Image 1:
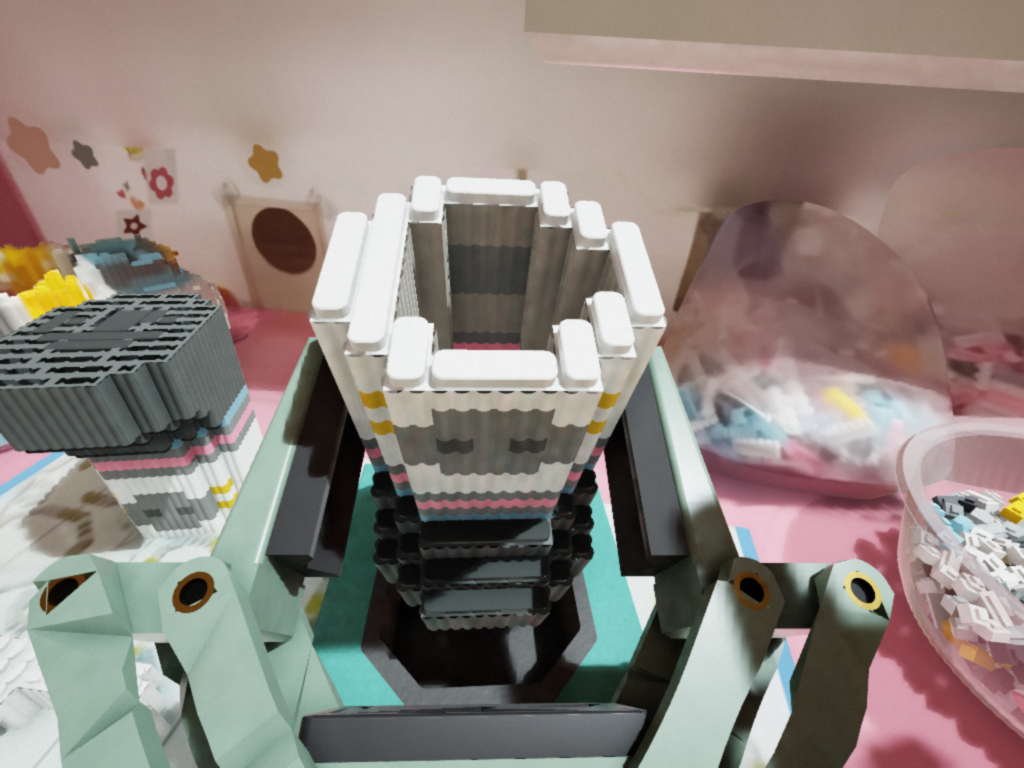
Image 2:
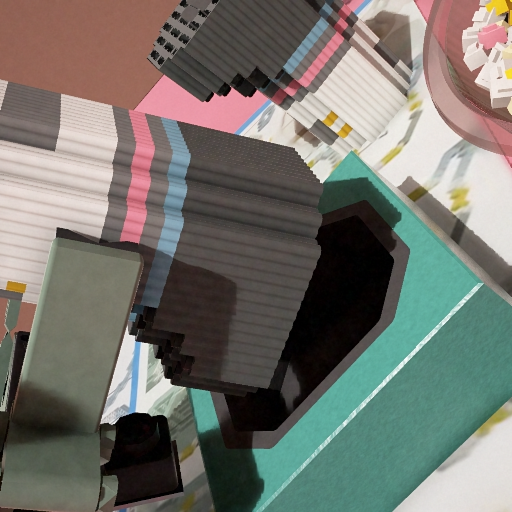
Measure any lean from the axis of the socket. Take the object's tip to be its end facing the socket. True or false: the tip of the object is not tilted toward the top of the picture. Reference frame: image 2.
False
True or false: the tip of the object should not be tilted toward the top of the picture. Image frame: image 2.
True
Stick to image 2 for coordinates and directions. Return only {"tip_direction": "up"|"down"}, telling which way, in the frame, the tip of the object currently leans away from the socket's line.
{"tip_direction": "up"}
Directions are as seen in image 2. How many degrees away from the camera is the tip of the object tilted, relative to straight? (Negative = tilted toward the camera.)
-7.1°
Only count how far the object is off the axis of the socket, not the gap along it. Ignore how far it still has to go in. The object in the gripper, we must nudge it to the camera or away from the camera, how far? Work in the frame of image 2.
Away from the camera, 3 mm.
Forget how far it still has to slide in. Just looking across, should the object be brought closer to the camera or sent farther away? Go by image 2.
farther away
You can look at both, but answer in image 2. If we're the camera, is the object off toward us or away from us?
toward us
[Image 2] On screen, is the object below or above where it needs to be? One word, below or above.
above
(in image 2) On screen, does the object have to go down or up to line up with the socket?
Down
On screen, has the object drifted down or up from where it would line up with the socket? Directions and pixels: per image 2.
Up
